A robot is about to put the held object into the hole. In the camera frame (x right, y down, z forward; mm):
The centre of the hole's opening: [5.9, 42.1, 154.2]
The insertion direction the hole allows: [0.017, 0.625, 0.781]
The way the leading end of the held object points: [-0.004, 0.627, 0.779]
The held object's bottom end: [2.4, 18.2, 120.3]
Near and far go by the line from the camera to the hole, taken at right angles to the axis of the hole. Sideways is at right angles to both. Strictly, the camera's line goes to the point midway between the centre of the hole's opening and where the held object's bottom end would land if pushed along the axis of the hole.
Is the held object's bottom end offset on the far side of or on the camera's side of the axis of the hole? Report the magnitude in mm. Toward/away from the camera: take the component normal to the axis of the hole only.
Camera's side, 2.6 mm
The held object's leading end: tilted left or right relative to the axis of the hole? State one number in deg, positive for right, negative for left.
-1
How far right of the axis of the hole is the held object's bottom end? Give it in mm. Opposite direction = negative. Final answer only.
-2.7
